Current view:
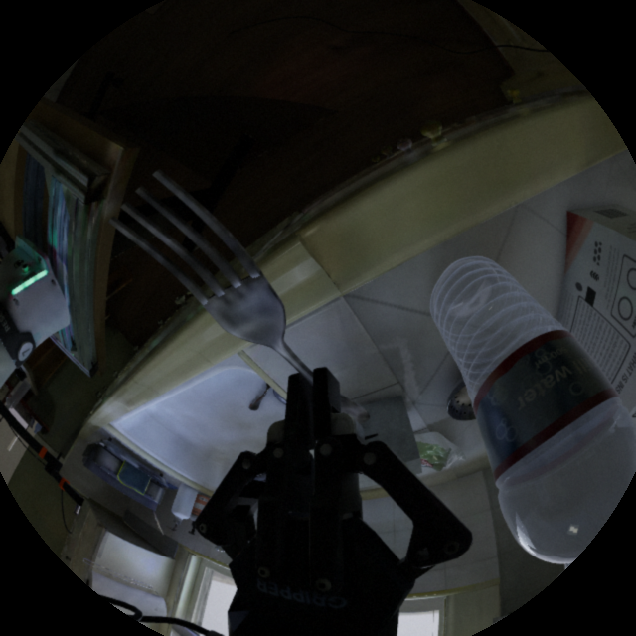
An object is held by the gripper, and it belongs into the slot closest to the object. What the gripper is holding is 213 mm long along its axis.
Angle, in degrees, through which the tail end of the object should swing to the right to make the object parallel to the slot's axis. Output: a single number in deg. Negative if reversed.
8

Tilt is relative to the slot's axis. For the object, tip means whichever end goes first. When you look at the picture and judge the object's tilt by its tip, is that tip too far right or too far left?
The tip is too far right.

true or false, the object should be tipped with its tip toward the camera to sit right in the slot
true

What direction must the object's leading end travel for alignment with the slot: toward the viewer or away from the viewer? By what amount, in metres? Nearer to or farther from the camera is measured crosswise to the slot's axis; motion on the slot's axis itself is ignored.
0.002 m away
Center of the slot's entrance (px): (364, 438)
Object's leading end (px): (362, 423)
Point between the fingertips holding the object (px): (315, 377)
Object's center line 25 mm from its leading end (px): (353, 415)
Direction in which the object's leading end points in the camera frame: [0.42, 0.61, 0.67]
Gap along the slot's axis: 0.028 m
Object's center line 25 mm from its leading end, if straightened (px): (354, 407)
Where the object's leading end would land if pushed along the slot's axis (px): (369, 437)
